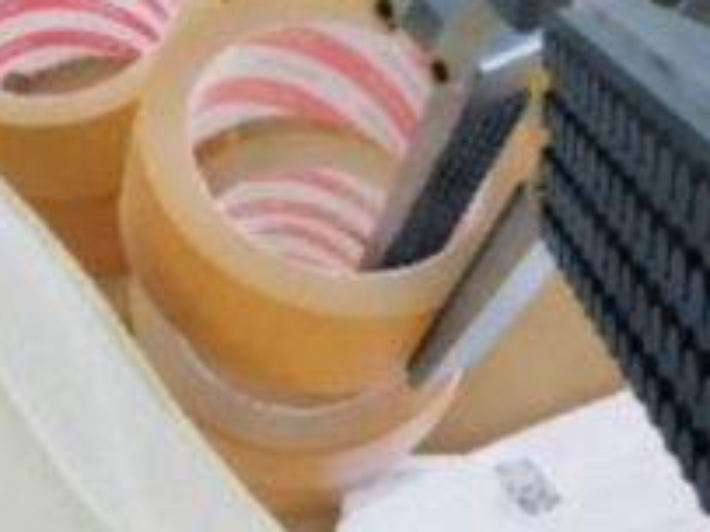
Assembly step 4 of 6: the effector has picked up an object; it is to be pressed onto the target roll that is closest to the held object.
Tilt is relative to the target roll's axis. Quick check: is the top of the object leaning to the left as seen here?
No.
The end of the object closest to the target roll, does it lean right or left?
It leans left.
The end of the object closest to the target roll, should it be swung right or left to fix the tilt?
It should be swung right.
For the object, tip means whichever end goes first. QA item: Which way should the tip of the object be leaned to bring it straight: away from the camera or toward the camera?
The tip should be leaned 10° away from the camera.
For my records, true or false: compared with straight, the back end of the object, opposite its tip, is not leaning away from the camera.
False
